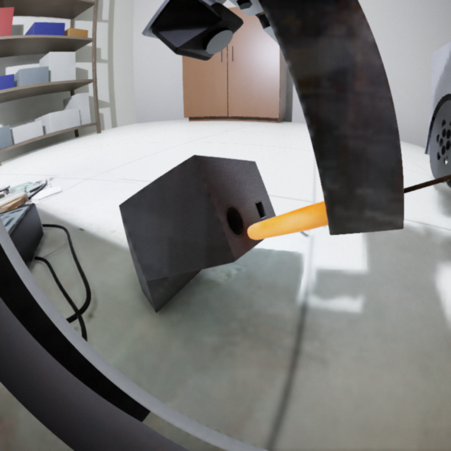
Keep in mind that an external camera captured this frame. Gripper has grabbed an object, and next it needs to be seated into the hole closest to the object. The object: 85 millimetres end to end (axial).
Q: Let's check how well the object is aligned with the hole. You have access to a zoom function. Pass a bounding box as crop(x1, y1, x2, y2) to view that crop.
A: crop(200, 180, 320, 300)
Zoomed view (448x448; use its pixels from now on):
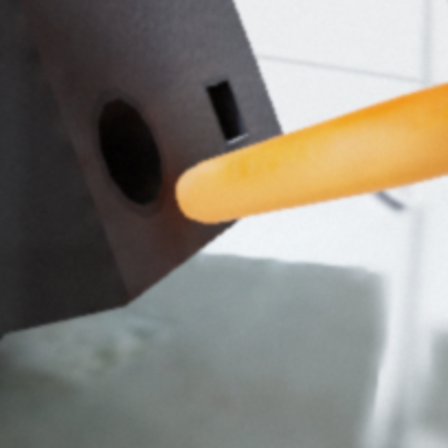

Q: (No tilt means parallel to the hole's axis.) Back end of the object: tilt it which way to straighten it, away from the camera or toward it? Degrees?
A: Away from the camera, 3.7°

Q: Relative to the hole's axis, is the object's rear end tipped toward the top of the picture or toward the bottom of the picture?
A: Down

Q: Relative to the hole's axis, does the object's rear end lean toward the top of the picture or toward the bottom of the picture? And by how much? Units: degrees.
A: 2.2° down

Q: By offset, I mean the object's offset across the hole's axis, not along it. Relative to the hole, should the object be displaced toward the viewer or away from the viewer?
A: Toward the viewer
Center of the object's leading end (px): [188, 197]
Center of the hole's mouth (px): [131, 151]
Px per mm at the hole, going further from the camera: 4.5
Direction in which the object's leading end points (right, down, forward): [-0.78, 0.24, 0.58]
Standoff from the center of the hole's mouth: 1.4 mm
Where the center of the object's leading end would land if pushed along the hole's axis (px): [177, 200]
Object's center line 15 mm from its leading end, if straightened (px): [308, 159]
